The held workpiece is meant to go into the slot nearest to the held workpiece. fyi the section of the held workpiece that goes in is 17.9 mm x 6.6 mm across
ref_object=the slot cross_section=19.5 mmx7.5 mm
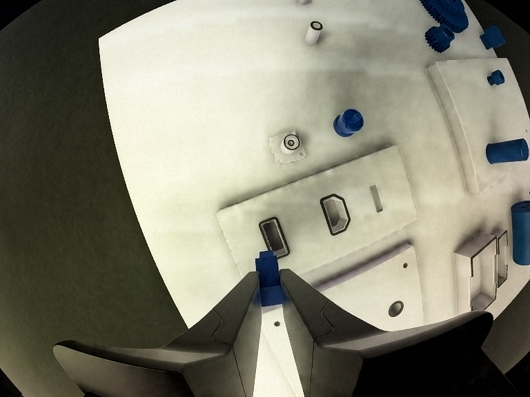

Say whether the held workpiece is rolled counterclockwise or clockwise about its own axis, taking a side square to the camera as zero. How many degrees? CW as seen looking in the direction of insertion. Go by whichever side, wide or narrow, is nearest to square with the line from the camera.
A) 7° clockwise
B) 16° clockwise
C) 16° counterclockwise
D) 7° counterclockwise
D
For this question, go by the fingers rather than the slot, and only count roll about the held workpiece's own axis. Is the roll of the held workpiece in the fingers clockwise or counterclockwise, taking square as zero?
Counterclockwise
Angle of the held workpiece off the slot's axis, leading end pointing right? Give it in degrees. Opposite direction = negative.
5
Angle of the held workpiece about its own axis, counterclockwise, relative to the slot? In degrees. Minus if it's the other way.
-10
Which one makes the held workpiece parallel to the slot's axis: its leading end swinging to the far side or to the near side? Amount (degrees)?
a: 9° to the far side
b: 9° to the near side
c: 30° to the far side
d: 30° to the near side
a
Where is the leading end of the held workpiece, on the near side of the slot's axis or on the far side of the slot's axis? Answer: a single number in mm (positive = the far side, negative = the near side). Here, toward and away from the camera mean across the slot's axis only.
9.9
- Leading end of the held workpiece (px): x=269, y=266
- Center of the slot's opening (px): x=274, y=238
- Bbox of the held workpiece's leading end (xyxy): [259, 249, 278, 282]
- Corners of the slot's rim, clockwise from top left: x=261, y=224, x=274, y=219, x=287, y=252, x=274, y=257
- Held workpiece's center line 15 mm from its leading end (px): x=270, y=282
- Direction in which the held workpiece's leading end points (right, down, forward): [-0.01, -0.21, 0.98]
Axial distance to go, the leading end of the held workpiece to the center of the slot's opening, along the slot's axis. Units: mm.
Unclear when looking along the axis: roughly 8 to 22 mm. A side view would help.
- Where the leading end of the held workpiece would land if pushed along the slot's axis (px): x=267, y=259
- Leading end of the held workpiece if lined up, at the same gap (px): x=276, y=244
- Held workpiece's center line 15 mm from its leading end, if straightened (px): x=271, y=277
